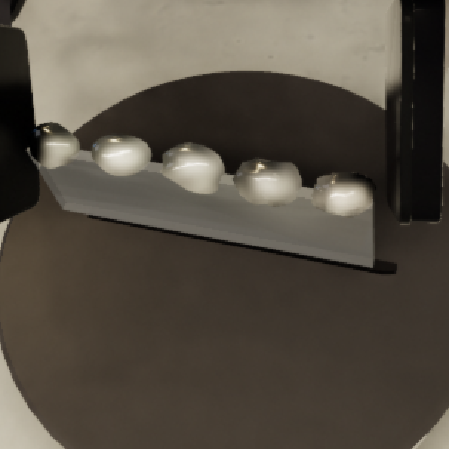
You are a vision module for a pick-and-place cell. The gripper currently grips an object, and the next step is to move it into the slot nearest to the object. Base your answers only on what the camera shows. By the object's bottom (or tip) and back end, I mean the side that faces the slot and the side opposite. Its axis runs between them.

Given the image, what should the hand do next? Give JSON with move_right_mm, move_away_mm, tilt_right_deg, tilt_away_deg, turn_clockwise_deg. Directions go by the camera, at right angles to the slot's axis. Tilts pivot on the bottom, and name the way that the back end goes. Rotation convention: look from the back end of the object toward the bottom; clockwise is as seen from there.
{"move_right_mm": 5.4, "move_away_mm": 0.2, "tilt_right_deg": 2, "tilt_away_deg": 8, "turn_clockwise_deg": 0}
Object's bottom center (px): (212, 233)
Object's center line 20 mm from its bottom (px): (203, 197)
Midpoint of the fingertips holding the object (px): (196, 256)
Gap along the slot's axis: 4 mm
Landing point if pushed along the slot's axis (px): (213, 241)
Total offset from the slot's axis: 5 mm
